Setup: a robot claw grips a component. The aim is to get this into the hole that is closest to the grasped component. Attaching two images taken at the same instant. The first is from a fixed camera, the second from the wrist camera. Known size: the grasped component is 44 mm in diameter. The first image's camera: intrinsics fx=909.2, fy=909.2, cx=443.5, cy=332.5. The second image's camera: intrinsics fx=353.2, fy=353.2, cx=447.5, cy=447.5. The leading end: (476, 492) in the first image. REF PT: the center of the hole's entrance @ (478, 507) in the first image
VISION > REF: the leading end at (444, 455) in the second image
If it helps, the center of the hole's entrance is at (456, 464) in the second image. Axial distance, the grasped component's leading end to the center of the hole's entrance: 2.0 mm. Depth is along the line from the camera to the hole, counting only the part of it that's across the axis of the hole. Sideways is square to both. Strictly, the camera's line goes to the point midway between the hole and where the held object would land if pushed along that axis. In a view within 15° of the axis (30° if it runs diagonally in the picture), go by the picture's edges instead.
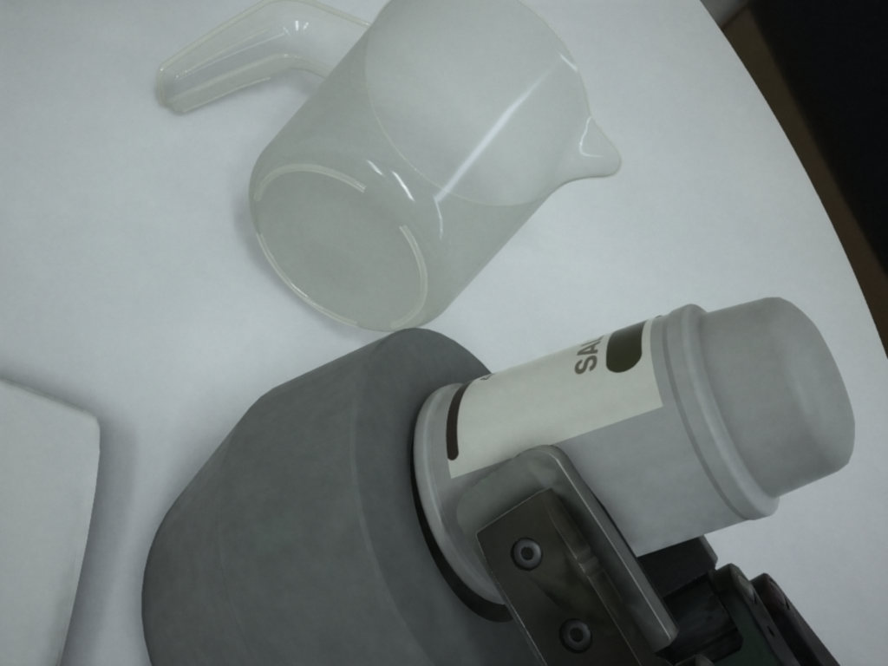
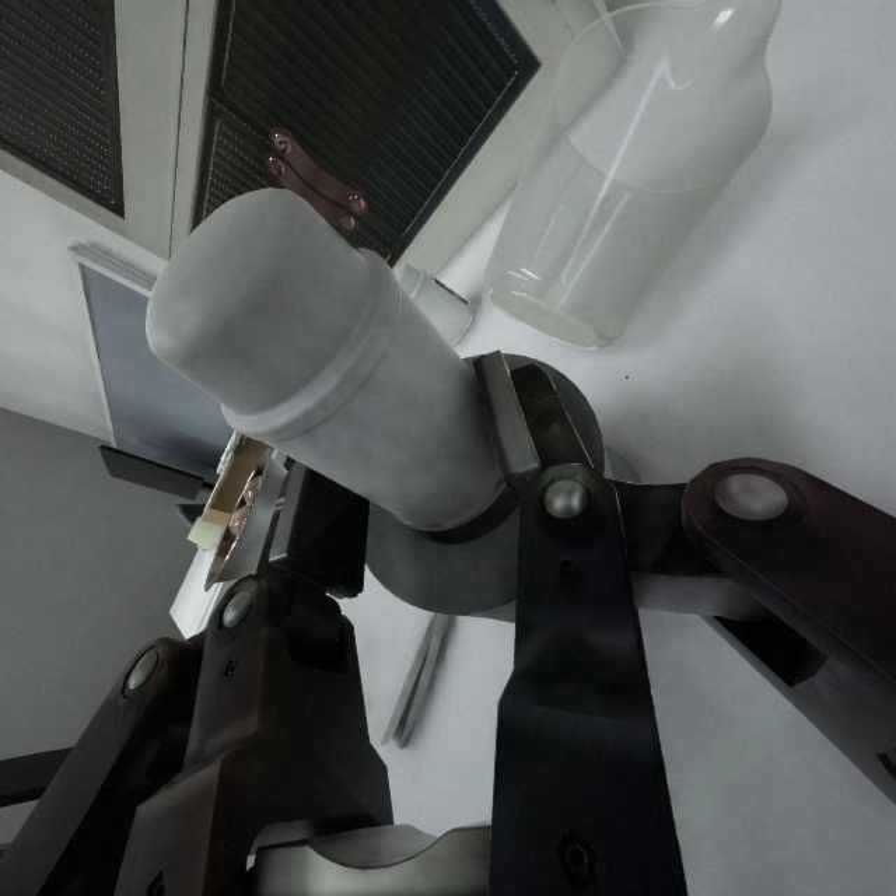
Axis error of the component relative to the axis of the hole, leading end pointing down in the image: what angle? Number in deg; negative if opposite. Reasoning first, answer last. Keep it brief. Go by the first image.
Leading end at (476, 492)
50 mm back along its center line: (716, 415)
If it were straight, that would be at (715, 411)
The difference has a component of 3.7 px down in the image
At about 5.85 px/mm, that's 3.7 / 5.85 = 0.6 mm
Its rear end leans asin(0.6 / 50) = 1° that way, so its leading end points up in the image
=> -1

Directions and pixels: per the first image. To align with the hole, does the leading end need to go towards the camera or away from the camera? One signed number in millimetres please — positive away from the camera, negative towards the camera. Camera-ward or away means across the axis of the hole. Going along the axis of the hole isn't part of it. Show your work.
The first image: leading end at (476, 492), hole at (478, 507)
The second image: leading end at (444, 455), hole at (456, 464)
Let g be the gap along the axis, d the offset away from the first image's camera, and s the offset downward in the first image
s ≈ -2.8 mm
In the first image it looks 0.6 mm out along the axis: 0.87 g + 0.49 d = 0.6
In the second image it looks 0.3 mm across the axis (down is positive): -0.82 d + 0.57 s = 0.3
Solving: g = 2.0 mm, d = -2.3 mm
=> 2.3

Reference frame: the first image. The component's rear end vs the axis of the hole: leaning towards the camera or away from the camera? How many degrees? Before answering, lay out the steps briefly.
Leading end at (476, 492)
50 mm back along its center line: (716, 415)
If it were straight, that would be at (715, 411)
The difference has a component of 0.0 px away from the camera
At about 1.39 px/mm, that's 0.0 / 1.39 = 0.0 mm
Its rear end leans asin(0.0 / 50) = 0° that way
=> 0 degrees
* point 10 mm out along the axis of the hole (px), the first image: (520, 493)
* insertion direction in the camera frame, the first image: [-0.81, 0.36, 0.46]
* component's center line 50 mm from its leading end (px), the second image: (312, 346)
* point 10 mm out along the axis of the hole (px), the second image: (439, 449)
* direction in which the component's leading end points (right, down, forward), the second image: [0.46, 0.40, 0.79]
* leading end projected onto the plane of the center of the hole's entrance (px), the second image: (447, 458)
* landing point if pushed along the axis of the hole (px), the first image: (468, 495)

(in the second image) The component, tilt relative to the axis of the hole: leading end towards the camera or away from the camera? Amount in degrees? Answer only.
away, 1 degree

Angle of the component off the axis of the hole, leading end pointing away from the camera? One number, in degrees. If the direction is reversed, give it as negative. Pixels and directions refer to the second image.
1
